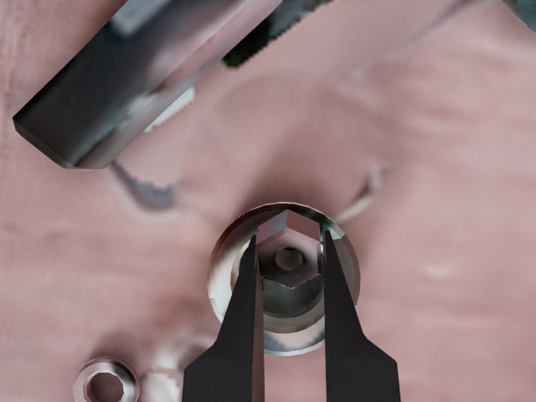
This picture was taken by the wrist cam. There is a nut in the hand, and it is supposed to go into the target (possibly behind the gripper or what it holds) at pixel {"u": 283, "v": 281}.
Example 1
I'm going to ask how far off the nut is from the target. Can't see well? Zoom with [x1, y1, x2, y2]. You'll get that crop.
[150, 40, 440, 330]
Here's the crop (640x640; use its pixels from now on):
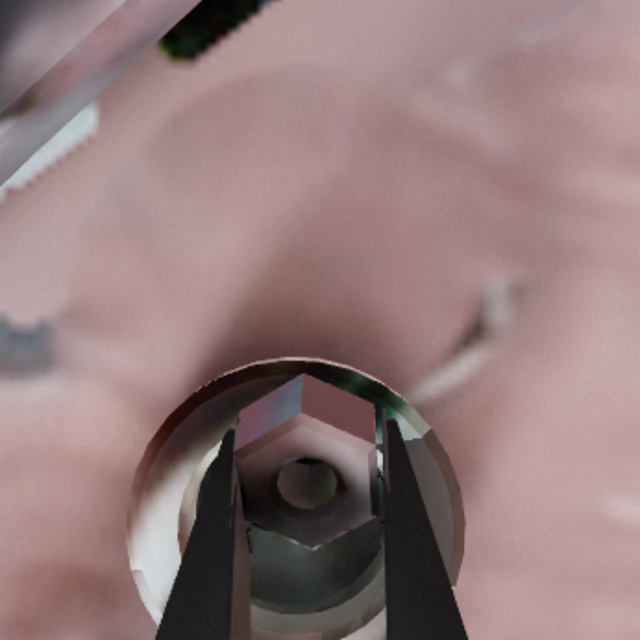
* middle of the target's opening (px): (295, 532)
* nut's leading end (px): (309, 437)
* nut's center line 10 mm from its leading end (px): (307, 488)
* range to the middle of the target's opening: 14.0 cm
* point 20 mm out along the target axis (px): (290, 570)
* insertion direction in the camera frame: [0.05, -0.04, 1.00]
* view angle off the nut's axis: 30°
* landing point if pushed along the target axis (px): (310, 430)
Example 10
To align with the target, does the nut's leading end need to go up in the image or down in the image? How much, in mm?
11.2 mm down
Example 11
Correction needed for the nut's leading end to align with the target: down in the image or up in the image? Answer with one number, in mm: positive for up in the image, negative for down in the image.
-11.2
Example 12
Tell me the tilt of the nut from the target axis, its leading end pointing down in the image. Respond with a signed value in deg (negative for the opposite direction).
-24
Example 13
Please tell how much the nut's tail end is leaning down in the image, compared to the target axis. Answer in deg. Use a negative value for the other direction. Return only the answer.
+24
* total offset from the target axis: 11.4 mm
